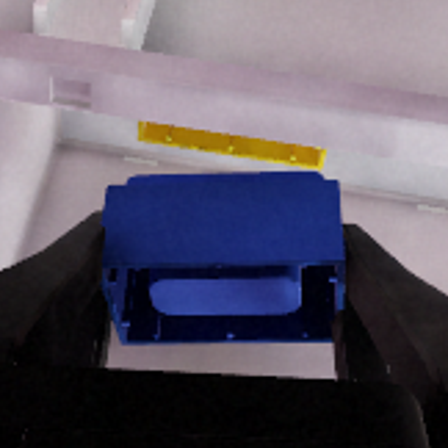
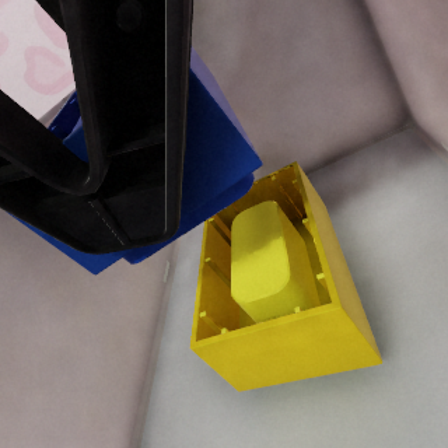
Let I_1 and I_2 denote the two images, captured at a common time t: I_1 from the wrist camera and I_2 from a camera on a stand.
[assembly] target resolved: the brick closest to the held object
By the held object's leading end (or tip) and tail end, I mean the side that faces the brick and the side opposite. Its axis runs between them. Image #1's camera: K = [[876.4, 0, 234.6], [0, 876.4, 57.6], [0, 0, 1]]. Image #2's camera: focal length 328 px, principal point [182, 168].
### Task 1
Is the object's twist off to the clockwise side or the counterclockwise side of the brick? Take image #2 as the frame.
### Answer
counterclockwise
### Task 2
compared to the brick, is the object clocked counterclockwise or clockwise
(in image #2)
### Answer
counterclockwise
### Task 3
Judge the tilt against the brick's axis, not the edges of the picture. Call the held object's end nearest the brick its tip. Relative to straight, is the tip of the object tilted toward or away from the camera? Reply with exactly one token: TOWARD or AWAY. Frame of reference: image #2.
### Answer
AWAY
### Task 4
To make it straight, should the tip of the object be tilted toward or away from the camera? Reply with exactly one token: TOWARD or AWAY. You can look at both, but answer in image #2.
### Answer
TOWARD
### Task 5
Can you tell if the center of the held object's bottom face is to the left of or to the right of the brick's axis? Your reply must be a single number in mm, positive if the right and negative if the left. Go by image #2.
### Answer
-2
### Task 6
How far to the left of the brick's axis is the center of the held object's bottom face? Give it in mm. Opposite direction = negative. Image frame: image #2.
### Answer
+2
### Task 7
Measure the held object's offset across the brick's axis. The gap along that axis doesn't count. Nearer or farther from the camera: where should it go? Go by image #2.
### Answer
farther
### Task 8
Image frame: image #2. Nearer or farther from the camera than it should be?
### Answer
nearer
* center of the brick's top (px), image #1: [236, 114]
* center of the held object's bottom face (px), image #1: [228, 208]
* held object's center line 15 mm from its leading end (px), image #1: [226, 268]
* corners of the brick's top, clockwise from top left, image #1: [140, 50], [347, 83], [322, 171], [135, 141]
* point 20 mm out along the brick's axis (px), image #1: [226, 178]
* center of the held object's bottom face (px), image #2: [181, 166]
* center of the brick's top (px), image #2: [251, 239]
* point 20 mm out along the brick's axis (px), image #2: [206, 182]
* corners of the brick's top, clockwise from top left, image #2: [205, 204], [297, 159], [343, 307], [188, 350]
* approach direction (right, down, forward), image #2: [0.59, 0.72, 0.36]
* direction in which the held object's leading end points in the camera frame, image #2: [0.62, 0.66, 0.43]
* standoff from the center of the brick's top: 27 mm
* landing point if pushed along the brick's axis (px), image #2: [246, 245]
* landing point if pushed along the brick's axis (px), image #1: [241, 119]
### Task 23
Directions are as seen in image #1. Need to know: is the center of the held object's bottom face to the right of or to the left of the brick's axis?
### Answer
right
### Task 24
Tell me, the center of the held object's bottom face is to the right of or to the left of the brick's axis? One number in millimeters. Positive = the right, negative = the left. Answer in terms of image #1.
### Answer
+2
